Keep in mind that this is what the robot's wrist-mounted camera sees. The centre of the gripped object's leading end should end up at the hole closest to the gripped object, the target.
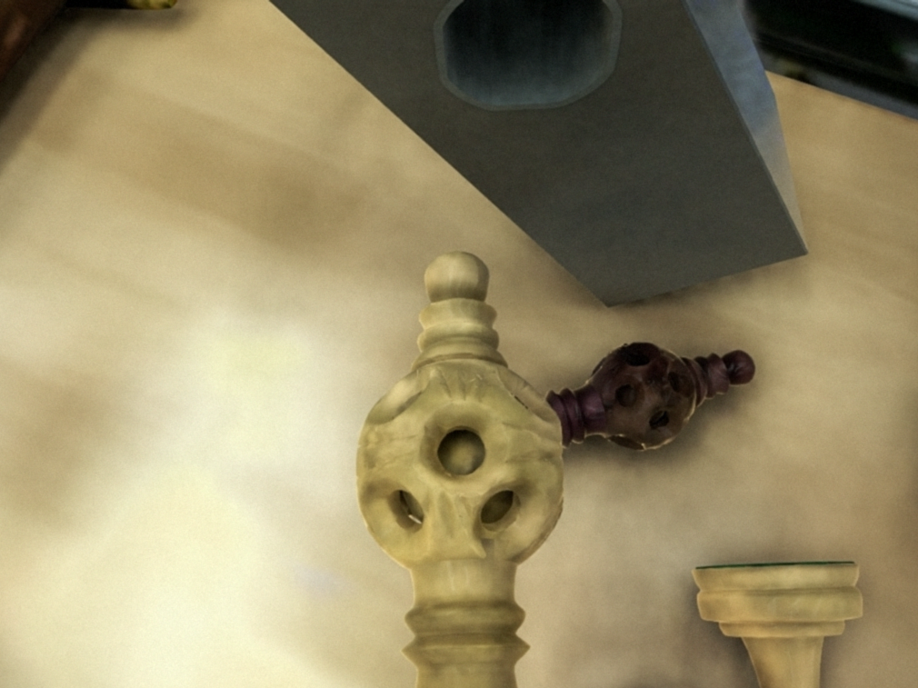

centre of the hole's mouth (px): (527, 48)
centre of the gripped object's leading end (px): (456, 256)
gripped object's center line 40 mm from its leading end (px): (468, 616)
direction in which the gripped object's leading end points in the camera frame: [-0.03, -0.92, 0.39]
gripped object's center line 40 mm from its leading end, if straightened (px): (463, 616)
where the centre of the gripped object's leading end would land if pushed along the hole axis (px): (452, 38)

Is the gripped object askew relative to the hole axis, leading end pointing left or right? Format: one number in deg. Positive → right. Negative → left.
-0.7

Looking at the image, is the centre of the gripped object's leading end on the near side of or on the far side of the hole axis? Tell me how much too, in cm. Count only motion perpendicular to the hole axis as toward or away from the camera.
near side, 0.27 cm

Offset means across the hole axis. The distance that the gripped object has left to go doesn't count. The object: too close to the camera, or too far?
Too close
